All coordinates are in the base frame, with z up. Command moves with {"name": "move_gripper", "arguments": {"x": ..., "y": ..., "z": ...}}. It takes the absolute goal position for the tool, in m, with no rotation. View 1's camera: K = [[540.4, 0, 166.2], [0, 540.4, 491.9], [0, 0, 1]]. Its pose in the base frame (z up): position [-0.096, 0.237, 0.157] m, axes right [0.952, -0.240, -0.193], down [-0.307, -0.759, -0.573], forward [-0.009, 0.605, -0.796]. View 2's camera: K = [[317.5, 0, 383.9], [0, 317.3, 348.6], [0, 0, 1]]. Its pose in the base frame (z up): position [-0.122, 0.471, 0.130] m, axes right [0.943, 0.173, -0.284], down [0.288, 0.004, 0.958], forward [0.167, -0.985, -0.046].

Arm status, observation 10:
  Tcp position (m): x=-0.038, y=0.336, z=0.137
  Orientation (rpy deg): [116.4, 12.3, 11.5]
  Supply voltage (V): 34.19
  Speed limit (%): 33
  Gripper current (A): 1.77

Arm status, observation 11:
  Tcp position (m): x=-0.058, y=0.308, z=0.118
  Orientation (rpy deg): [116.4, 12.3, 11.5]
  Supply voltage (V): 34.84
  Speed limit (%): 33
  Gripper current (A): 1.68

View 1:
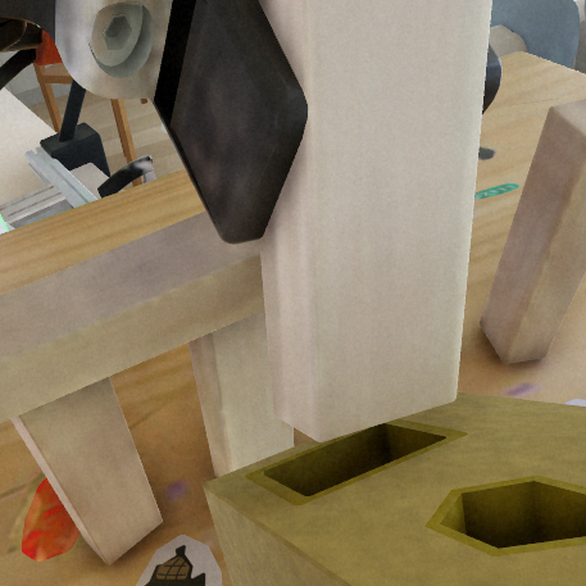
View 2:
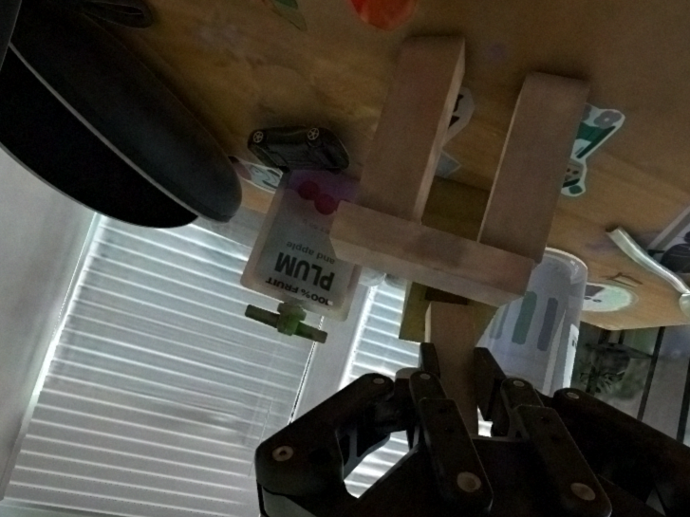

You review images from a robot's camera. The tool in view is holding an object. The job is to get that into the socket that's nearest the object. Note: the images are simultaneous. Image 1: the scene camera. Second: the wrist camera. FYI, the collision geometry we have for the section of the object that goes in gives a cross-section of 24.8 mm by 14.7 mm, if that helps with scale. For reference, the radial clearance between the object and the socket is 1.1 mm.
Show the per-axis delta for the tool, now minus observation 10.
x=-0.020, y=-0.028, z=-0.019
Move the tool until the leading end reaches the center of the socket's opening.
{"name": "move_gripper", "arguments": {"x": -0.060, "y": 0.307, "z": 0.108}}
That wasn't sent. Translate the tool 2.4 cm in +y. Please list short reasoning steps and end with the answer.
Now at x=-0.058, y=0.308, z=0.118
Move by x=0.000, y=0.024, z=0.000
x: -0.058 + 0.000 = -0.058
y: 0.308 + 0.024 = 0.332
z: 0.118 + 0.000 = 0.118
=> {"name": "move_gripper", "arguments": {"x": -0.058, "y": 0.332, "z": 0.118}}
